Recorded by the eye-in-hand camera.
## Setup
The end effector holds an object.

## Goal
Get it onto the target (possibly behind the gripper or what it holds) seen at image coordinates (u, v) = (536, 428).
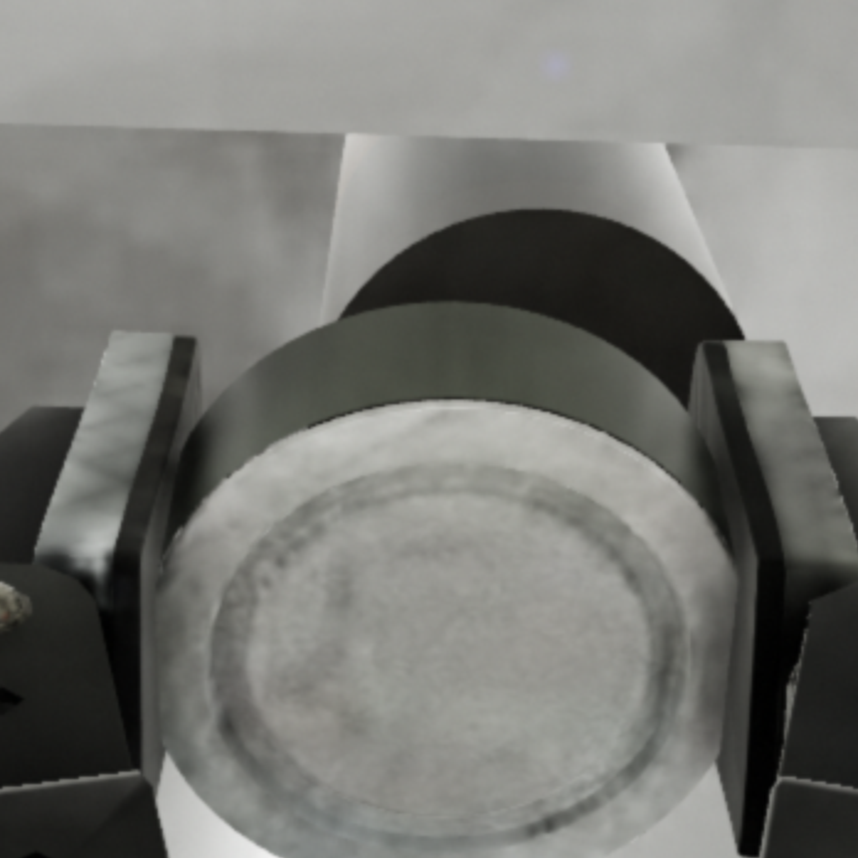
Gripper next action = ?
Swing the object's tail end 12° toward the viewer, pivoting on its leading end. Shift the object 7.9 mm to the right and 6.4 mm away from the viewer. Then slide it straight on.
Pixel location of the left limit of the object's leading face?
(161, 570)
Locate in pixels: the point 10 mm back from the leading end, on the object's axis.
(447, 637)
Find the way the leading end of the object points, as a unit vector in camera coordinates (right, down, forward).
[-0.04, -0.42, 0.91]
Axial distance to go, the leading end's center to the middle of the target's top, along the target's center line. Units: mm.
37.6 mm
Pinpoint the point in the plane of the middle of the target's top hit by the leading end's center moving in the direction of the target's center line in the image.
(440, 367)
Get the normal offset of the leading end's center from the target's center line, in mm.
10.2 mm
